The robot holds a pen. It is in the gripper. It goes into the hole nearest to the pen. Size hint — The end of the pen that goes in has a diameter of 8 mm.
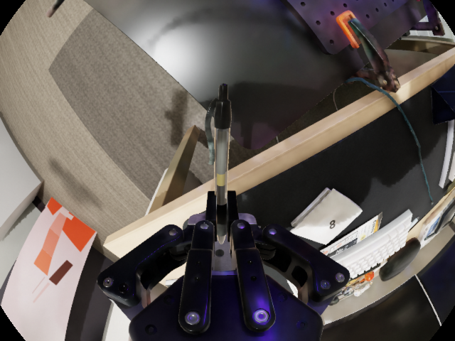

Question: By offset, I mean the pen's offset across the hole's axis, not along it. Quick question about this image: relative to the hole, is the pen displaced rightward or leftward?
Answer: It's displaced rightward.
